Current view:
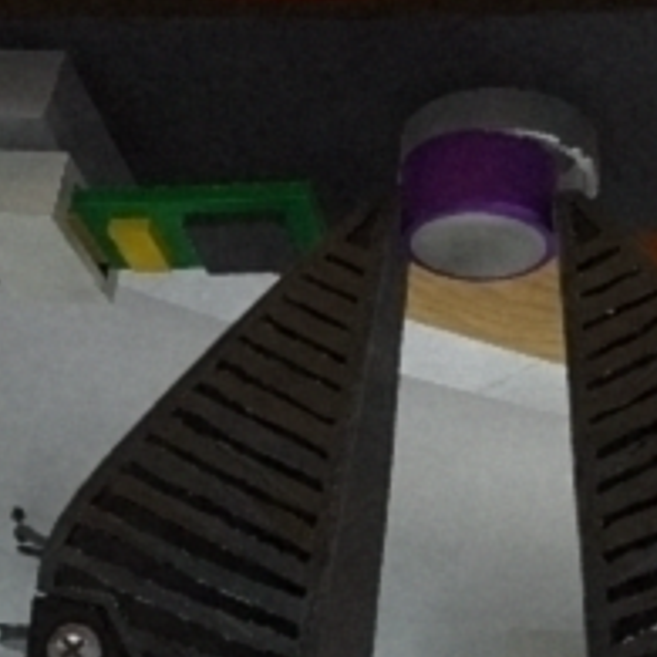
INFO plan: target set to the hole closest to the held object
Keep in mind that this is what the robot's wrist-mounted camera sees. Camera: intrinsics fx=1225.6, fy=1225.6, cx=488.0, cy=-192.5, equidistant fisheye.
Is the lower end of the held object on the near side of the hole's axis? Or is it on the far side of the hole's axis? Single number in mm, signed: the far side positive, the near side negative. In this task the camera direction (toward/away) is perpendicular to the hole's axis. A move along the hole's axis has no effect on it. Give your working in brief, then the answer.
Leading end at [480, 170], hole at [498, 184]
Gap along the axis ≈ 0.2 mm
Pushed straight in, it lands at [481, 169]
Its miss has a component of 15.5 px to the near side
Scale that way ≈ 4.54 px/mm
Offset = 15.5 / 4.54 = 3.4 mm
Answer: -3.4

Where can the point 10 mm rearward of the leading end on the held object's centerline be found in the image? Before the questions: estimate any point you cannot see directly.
[478, 247]

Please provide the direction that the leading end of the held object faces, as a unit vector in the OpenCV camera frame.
[0.02, -0.65, 0.76]

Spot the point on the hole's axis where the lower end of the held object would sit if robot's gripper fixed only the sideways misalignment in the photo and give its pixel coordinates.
[498, 186]
